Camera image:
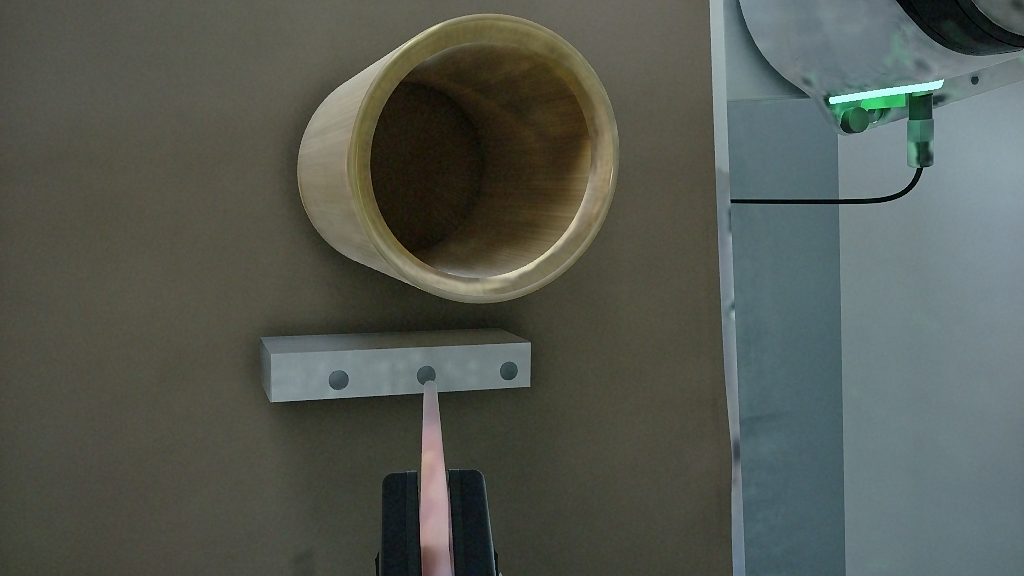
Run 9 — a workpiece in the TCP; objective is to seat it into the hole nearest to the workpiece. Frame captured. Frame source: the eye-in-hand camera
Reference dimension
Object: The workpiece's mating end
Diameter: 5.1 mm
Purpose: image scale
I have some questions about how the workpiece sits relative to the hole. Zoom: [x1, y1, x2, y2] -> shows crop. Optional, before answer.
[390, 340, 490, 440]
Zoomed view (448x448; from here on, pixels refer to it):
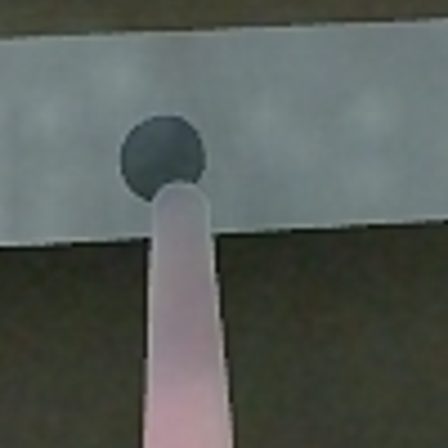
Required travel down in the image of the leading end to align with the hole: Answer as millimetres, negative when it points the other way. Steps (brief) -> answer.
Leading end at [180, 205], hole at [162, 158]
Gap along the axis ≈ 2.9 mm
Pushed straight in, it lands at [171, 198]
Its miss has a component of 40.8 px down in the image
Scale that way ≈ 11.58 px/mm
Offset = 40.8 / 11.58 = 3.5 mm
So: -3.5
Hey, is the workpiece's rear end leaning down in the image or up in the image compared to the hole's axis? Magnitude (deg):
up, 1°
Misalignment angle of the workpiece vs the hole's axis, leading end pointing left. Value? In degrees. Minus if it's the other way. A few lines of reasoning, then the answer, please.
Leading end at [180, 205]
50 mm back along its center line: [185, 328]
If it were straight, that would be at [349, 334]
The difference has a component of 159.0 px left
At about 13.19 px/mm, that's 159.0 / 13.19 = 12.1 mm
Its rear end leans asin(12.1 / 50) = 14° that way, so its leading end points right
So: -14
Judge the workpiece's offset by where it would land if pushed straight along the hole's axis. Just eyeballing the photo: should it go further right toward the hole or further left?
It should go further left.
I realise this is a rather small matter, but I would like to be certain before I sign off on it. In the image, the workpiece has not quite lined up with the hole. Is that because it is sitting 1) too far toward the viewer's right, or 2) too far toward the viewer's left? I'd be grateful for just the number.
1
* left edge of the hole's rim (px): [119, 161]
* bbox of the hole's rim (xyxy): [119, 114, 205, 202]
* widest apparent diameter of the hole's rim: 90 px
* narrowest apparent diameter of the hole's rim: 84 px
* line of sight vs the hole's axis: 18°
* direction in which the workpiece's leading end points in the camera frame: [-0.09, -0.08, 0.99]
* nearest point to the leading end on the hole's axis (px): [171, 164]
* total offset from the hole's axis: 3.6 mm
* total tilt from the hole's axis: 14°
